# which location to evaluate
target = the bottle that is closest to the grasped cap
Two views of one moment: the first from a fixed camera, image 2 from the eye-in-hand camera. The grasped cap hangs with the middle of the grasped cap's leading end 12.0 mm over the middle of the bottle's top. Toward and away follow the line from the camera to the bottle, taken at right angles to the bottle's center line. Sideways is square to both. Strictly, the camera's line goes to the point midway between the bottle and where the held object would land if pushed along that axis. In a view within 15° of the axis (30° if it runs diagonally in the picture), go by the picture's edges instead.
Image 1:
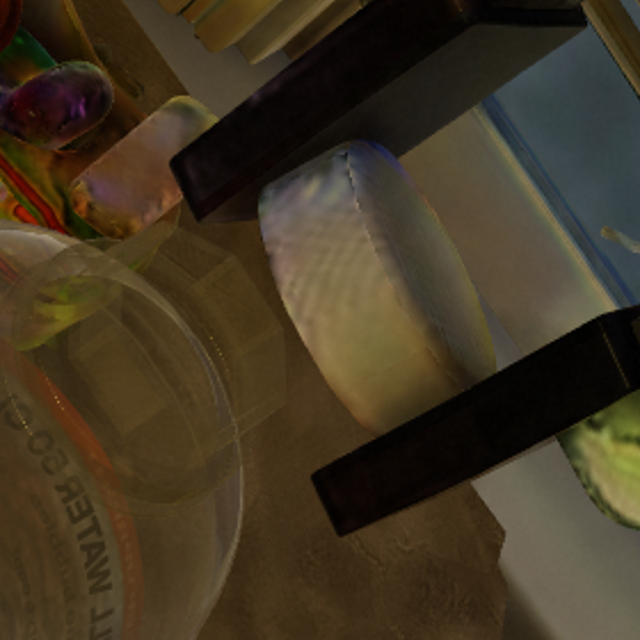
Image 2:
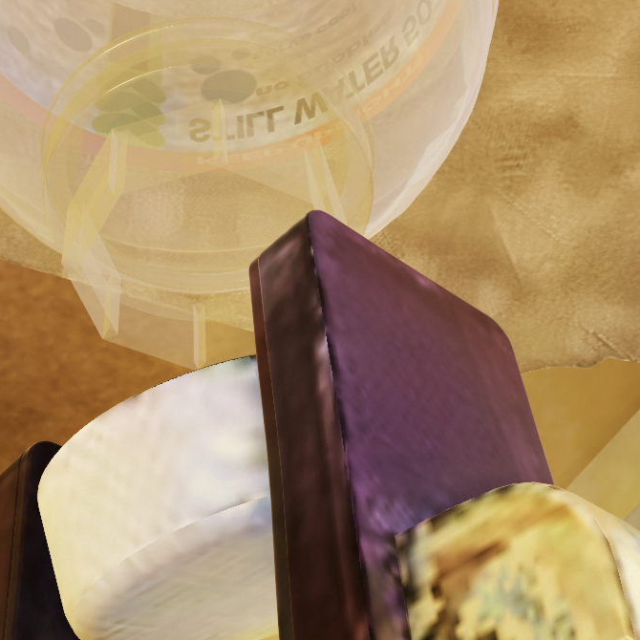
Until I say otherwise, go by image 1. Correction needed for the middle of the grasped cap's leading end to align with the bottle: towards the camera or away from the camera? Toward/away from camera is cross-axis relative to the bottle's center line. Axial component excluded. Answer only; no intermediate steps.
Towards

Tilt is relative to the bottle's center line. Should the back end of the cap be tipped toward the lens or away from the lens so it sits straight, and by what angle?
Toward the lens, 20°

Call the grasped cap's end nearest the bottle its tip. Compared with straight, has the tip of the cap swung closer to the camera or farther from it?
closer

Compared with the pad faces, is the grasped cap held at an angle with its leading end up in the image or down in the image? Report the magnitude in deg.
0°

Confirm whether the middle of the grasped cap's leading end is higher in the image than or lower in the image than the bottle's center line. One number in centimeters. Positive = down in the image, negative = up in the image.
0.7

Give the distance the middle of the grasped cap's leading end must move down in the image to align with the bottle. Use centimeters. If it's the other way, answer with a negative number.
-0.7
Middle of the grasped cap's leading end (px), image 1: x=338, y=316
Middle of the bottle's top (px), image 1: x=202, y=327
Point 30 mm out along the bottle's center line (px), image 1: x=407, y=179
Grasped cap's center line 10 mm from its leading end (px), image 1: x=425, y=269
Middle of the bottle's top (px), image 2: x=209, y=270
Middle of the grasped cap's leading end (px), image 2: x=223, y=450
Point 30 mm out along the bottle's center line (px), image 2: x=218, y=600
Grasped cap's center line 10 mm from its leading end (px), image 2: x=262, y=574
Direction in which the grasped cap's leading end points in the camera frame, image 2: [-0.28, -0.76, 0.59]
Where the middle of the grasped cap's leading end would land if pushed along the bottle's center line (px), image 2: x=219, y=338
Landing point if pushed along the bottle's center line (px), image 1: x=261, y=368
